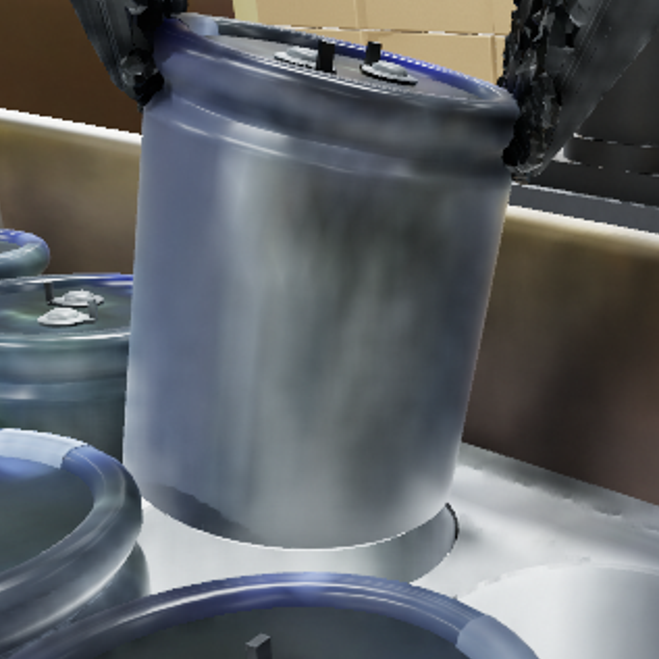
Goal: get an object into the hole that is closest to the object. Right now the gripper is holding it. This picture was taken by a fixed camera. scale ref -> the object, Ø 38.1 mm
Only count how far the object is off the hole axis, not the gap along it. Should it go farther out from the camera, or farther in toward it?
Farther in toward the camera, 1.9 mm.
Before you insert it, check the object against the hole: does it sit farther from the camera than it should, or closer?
Farther
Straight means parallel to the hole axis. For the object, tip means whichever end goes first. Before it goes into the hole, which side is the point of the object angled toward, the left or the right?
It's angled toward the left.
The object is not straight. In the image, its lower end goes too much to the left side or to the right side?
left
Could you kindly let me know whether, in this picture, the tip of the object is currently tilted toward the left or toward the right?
The tip is tilted toward the left.
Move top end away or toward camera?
away
